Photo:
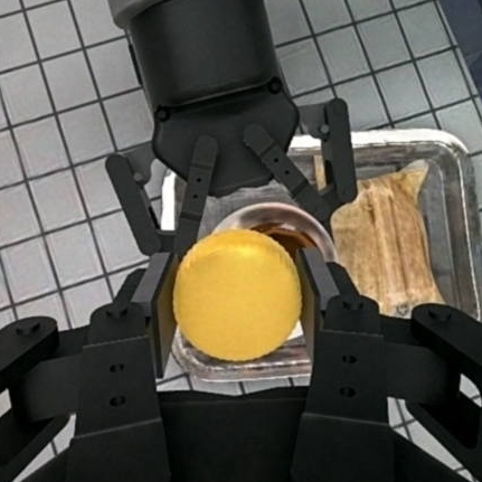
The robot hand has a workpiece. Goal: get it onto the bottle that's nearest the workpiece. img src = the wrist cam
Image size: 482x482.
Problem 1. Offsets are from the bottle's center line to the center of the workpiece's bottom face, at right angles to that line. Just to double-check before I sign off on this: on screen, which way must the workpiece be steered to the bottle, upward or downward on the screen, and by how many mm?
Upward, 3 mm

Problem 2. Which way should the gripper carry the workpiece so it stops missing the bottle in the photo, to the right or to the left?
It should carry it to the right.

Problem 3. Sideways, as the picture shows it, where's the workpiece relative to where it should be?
Too far left

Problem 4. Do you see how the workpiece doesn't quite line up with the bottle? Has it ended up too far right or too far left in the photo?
It's ended up too far left.

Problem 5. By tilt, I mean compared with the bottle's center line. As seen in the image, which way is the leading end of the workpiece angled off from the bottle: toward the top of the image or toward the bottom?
top

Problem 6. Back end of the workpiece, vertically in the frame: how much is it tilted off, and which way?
22.1°, down

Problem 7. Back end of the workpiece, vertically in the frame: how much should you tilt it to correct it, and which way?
22.1°, up
